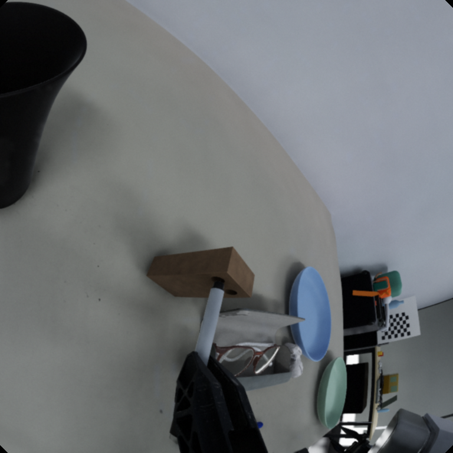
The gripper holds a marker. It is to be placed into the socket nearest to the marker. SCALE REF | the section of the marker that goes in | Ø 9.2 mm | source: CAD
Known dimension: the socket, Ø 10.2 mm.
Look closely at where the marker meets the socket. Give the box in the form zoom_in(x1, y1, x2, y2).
zoom_in(160, 260, 260, 360)
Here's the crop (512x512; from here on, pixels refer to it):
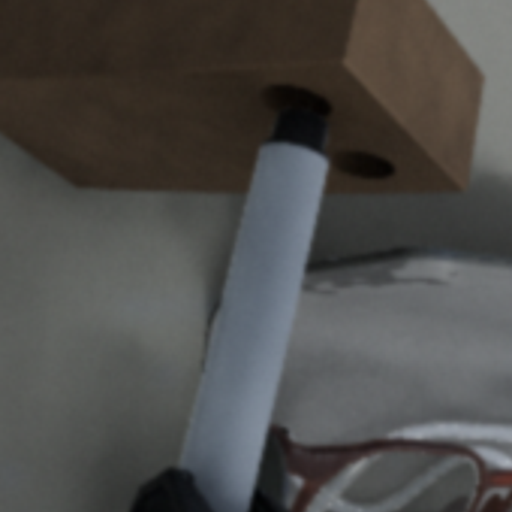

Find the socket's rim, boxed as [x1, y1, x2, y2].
[259, 84, 331, 119]

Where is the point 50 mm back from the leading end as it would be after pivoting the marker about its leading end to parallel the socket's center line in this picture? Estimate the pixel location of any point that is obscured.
[214, 482]

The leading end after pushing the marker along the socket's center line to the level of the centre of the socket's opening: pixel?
[308, 98]

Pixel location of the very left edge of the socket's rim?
[259, 93]

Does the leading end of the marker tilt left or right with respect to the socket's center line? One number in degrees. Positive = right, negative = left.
0

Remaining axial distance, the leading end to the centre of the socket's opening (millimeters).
3 mm

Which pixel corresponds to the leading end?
[303, 118]

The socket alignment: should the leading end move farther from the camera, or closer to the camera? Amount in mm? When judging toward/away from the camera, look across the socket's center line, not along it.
farther, 2 mm

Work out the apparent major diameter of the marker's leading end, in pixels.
55 px

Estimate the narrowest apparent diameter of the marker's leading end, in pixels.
21 px

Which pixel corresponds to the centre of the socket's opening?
[295, 102]

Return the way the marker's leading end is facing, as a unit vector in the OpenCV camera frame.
[0.20, -0.77, 0.61]

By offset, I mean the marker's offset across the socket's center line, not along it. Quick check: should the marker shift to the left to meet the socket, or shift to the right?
It should shift to the left.
